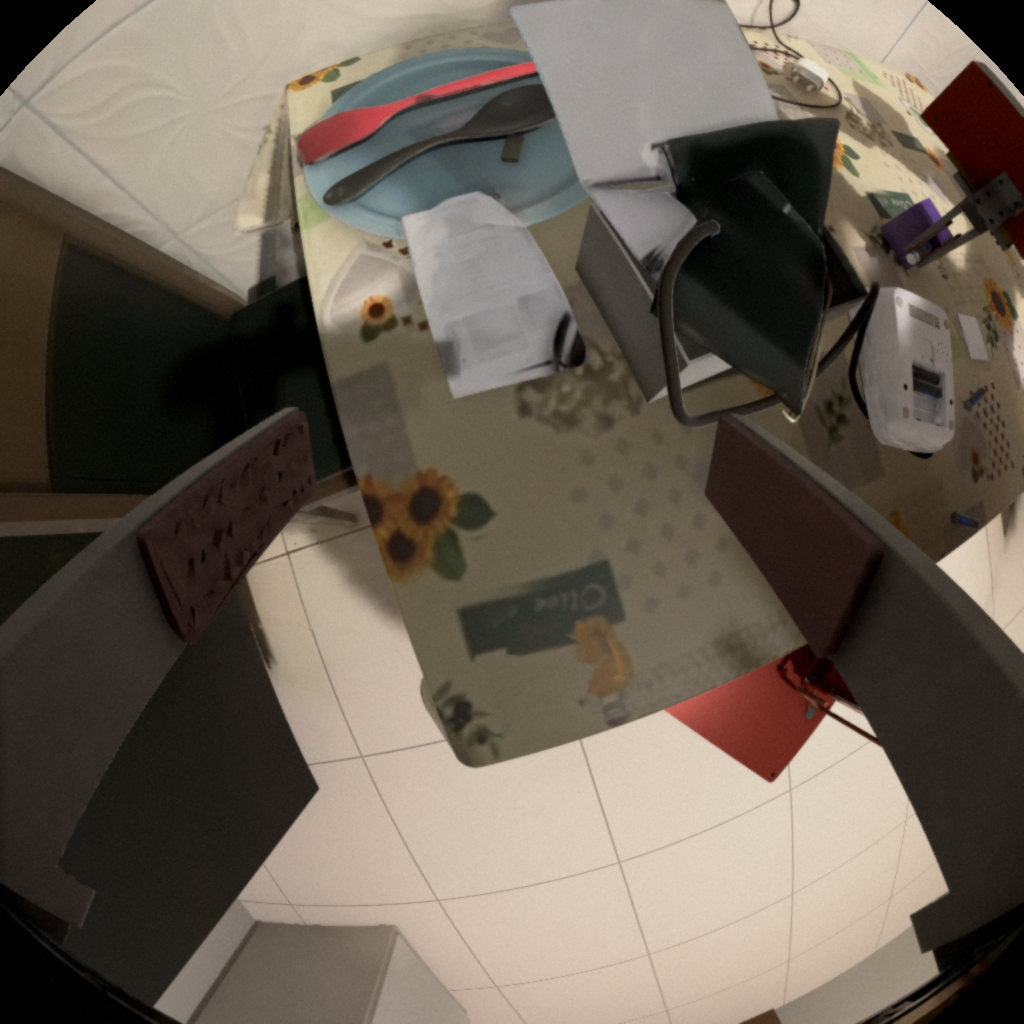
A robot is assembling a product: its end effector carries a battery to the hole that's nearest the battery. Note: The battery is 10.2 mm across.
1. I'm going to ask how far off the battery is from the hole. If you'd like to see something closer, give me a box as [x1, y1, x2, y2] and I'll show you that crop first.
[880, 190, 980, 290]
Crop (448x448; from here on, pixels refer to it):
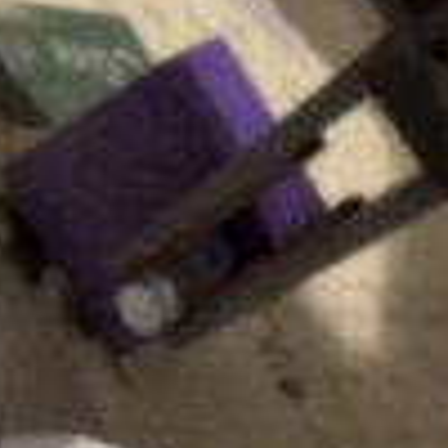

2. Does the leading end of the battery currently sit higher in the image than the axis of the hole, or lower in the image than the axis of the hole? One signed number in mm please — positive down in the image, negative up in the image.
4.4

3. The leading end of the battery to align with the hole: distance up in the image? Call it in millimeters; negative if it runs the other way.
4.4

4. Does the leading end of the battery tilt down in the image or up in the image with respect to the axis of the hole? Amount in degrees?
2° up
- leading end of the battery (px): (213, 252)
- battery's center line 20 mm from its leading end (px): (181, 277)
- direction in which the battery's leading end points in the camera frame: [0.82, -0.57, -0.02]
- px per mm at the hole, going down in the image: 3.6
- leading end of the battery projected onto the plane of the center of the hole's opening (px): (217, 249)
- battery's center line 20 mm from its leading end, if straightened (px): (181, 273)
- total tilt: 2°
